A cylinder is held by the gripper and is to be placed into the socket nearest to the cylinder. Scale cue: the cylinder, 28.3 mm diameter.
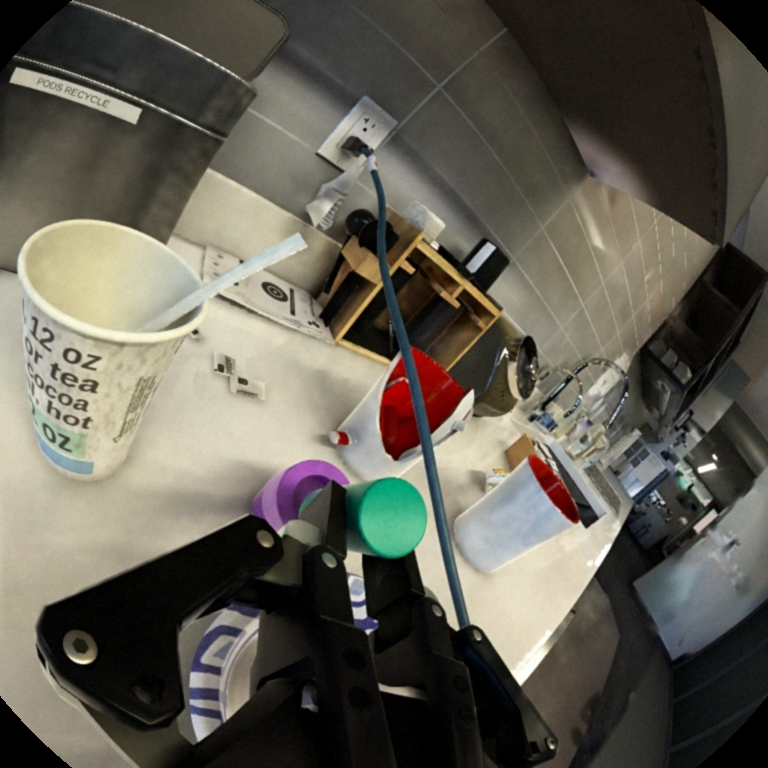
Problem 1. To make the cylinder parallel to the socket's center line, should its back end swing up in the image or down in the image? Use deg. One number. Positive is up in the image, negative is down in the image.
1
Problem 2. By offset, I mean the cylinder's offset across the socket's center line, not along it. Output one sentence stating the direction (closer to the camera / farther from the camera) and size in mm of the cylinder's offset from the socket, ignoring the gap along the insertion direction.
The cylinder is 4.8 mm closer to the camera.
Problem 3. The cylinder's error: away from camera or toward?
Toward the camera.
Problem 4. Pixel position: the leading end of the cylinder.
(325,517)
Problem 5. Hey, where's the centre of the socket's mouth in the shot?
(317,500)
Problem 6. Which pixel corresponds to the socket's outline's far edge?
(341,499)
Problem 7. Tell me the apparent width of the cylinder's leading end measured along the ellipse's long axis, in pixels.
57 px
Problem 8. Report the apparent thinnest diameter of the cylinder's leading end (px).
53 px
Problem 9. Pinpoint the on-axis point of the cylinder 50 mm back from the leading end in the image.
(379,517)
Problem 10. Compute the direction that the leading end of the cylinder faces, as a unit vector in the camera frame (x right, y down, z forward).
[-0.53, 0.33, 0.78]
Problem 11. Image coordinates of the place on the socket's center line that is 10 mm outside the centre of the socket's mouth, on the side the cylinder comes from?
(324,499)
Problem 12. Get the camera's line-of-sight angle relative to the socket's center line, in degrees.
21°
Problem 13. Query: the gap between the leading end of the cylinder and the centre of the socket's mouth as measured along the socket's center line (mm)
21.4 mm
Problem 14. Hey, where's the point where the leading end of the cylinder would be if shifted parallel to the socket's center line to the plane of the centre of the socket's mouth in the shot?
(310,517)
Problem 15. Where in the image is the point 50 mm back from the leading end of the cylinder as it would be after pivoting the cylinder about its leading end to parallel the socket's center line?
(378,514)
